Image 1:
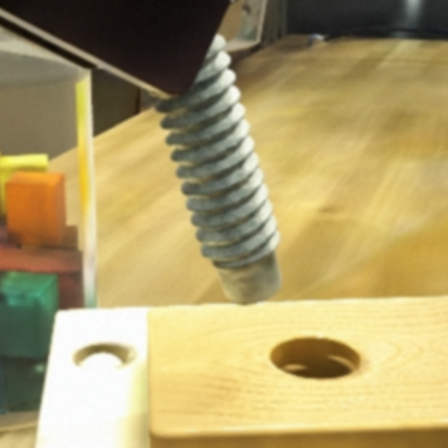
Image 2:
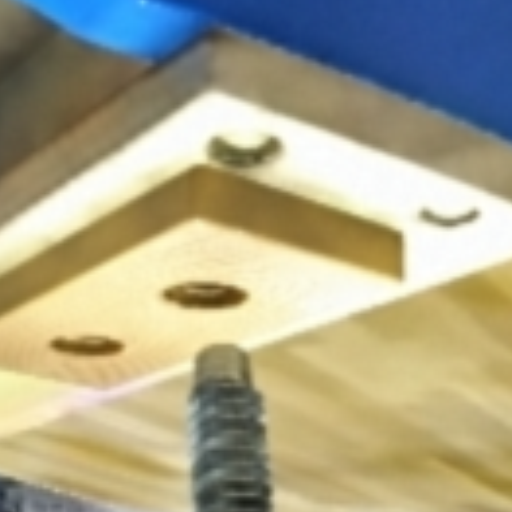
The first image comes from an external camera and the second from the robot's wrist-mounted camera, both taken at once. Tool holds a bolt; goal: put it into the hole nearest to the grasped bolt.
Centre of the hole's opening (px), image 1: (315, 356)
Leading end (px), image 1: (255, 291)
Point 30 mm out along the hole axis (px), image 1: (320, 164)
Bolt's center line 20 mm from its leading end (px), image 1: (217, 165)
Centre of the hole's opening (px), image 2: (206, 296)
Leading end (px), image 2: (221, 355)
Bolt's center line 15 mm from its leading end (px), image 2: (228, 445)
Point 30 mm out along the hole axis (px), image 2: (199, 485)
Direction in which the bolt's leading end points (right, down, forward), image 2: [0.00, -0.90, 0.44]
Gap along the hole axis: 12.5 mm
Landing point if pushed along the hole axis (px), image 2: (223, 276)
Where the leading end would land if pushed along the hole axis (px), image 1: (254, 370)
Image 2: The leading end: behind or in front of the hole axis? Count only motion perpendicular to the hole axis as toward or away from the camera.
In front
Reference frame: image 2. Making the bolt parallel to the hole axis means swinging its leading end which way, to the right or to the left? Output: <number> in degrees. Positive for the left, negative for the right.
-5
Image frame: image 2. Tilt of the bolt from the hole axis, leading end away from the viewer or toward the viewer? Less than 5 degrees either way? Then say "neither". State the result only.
Away
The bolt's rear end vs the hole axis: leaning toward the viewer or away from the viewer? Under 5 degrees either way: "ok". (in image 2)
Toward
